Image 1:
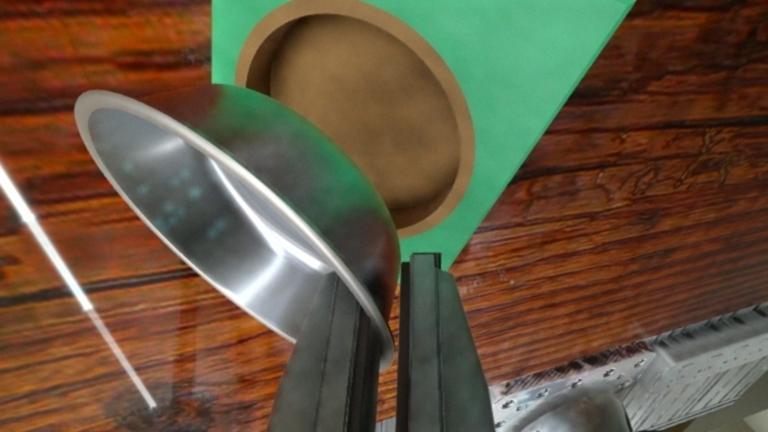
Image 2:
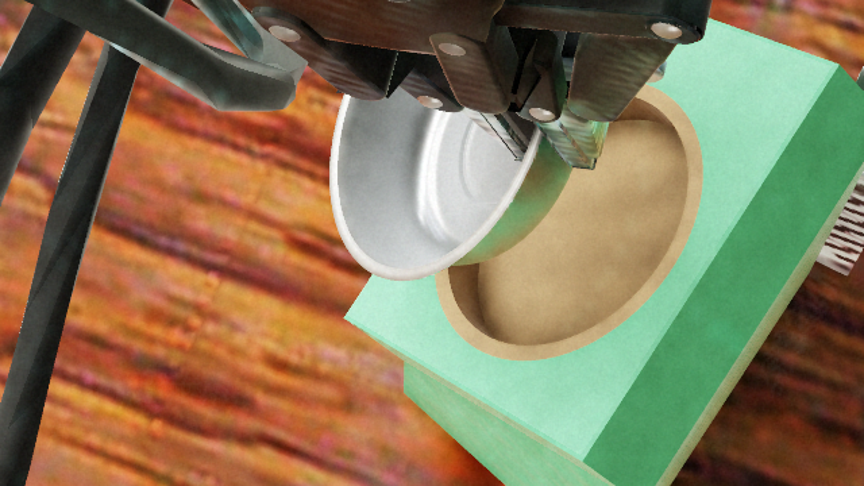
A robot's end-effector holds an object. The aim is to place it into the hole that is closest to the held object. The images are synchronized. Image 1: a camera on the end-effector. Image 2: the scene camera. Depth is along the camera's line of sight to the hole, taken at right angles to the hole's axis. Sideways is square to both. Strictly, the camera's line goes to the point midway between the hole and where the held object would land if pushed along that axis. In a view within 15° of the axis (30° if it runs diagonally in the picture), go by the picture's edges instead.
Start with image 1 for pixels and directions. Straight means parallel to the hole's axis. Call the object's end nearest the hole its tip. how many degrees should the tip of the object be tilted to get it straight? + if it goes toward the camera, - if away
-15.4°
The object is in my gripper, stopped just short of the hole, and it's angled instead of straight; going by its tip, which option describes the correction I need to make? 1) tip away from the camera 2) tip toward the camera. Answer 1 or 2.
1
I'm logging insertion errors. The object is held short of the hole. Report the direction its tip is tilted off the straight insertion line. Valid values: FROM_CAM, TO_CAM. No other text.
TO_CAM
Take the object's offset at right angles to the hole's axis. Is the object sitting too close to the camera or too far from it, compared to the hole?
Too close
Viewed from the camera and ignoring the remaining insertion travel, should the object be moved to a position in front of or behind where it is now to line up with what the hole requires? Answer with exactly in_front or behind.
behind
